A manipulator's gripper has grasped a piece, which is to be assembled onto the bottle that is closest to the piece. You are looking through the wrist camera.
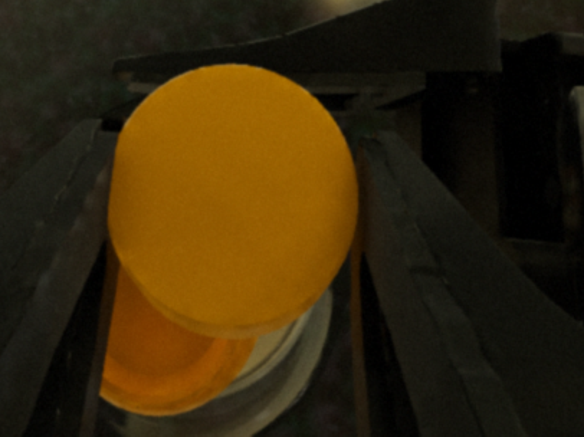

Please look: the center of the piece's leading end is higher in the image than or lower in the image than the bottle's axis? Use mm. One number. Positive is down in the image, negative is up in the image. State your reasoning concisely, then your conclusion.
Leading end at (231, 205), bottle at (154, 302)
Gap along the axis ≈ 14.5 mm
Pushed straight on, it lands at (229, 206)
Its miss has a component of 96.3 px up in the image
Scale that way ≈ 7.89 px/mm
Offset = 96.3 / 7.89 = 12.2 mm
So: -12.2
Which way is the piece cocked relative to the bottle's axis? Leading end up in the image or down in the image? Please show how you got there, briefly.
Leading end at (231, 205)
10 mm back along its center line: (230, 188)
If it were straight, that would be at (232, 205)
The difference has a component of 16.7 px up in the image
At about 9.42 px/mm, that's 16.7 / 9.42 = 1.8 mm
Its tail end leans asin(1.8 / 10) = 10° that way, so its leading end points down in the image
So: Down
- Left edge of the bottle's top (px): (62, 302)
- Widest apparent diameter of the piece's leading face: 248 px
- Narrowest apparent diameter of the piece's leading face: 231 px
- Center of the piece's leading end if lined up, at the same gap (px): (145, 315)
